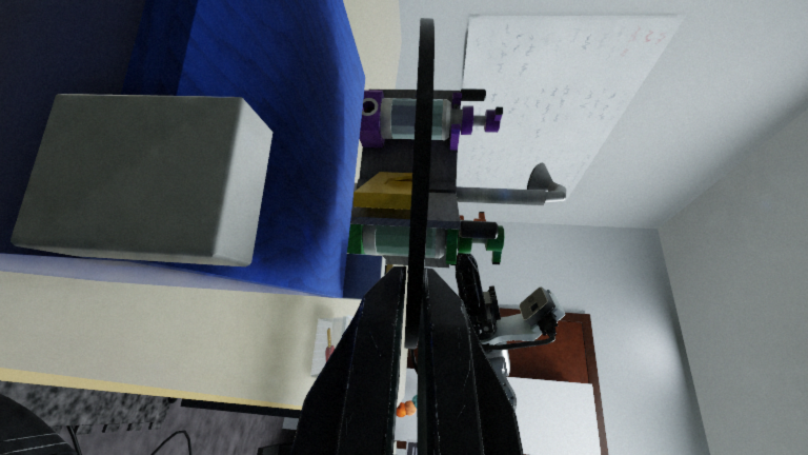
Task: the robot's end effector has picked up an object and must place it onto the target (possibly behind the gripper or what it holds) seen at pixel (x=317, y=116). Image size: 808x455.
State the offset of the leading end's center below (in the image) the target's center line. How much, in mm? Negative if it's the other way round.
24.0
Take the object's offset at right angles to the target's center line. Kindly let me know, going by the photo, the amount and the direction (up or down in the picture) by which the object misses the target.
Down, 24.0 mm
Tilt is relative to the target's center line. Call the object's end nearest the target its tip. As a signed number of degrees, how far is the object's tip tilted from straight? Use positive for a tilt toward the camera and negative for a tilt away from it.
+4°
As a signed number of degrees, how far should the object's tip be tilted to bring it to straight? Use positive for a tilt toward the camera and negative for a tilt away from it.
-4°
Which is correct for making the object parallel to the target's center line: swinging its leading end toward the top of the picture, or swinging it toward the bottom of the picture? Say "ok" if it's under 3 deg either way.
ok
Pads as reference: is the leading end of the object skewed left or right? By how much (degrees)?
90 deg left
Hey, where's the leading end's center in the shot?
x=411, y=190
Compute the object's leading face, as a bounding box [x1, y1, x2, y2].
[403, 17, 419, 347]
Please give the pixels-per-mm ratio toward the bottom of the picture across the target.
3.0
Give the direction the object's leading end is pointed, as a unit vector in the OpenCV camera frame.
[-1.00, -0.05, 0.02]
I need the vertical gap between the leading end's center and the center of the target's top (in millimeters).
34.3
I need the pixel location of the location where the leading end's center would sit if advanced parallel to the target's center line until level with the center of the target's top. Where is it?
x=314, y=186
